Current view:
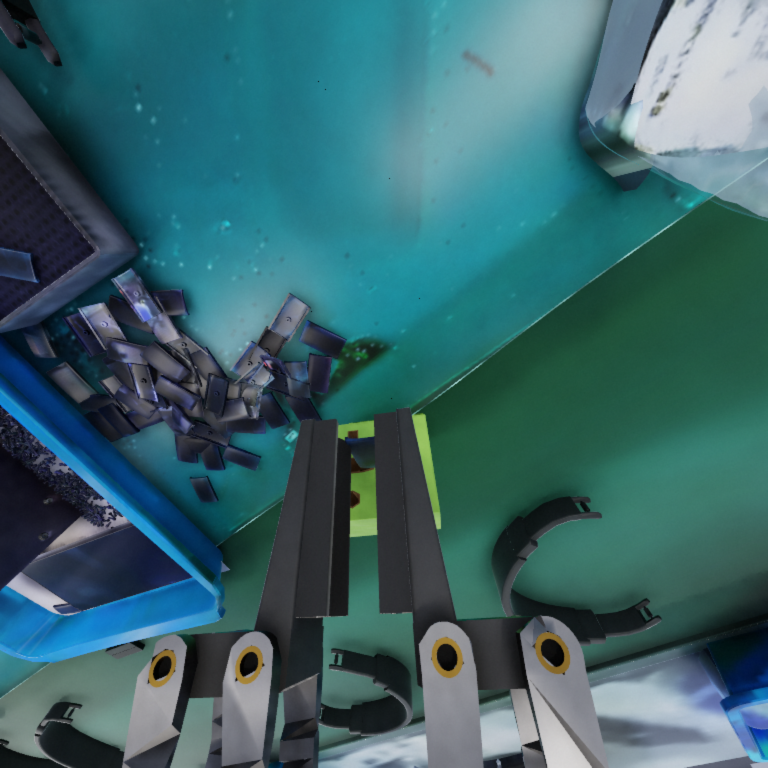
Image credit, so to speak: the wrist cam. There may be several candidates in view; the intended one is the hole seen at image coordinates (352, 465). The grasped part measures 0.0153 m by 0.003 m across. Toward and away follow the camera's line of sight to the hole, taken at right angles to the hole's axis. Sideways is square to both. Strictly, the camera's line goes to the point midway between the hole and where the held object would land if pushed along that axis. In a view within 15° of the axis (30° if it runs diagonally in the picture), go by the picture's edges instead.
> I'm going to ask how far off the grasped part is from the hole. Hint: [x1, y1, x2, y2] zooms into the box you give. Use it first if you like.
[280, 400, 470, 590]
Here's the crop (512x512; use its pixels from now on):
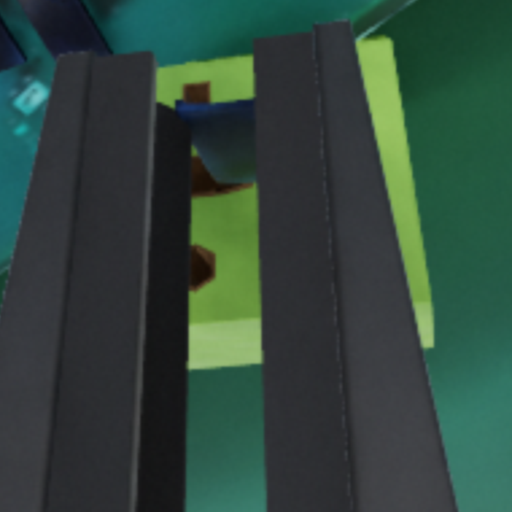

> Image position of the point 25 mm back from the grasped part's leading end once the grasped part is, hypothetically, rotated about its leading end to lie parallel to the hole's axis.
[230, 110]

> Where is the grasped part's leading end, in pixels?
[261, 175]

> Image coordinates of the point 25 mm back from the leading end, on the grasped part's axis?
[231, 110]

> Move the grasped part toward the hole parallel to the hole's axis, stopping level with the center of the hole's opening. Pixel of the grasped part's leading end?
[275, 206]

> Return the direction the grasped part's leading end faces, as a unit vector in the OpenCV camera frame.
[0.15, 0.58, 0.80]

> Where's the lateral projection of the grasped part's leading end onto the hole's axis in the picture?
[175, 144]

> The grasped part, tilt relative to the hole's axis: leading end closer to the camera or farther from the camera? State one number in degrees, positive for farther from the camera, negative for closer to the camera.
0.5

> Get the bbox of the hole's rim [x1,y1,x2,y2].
[145, 154, 246, 196]

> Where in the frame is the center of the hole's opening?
[195, 176]

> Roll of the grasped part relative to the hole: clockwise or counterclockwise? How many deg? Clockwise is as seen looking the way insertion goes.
Clockwise, 0.2°

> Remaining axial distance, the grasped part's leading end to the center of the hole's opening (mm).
14.9 mm

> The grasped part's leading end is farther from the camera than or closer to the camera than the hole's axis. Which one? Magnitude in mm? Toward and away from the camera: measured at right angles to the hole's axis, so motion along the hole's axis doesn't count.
Closer, 13.2 mm

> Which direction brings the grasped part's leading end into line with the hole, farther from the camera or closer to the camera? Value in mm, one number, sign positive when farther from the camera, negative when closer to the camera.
13.2
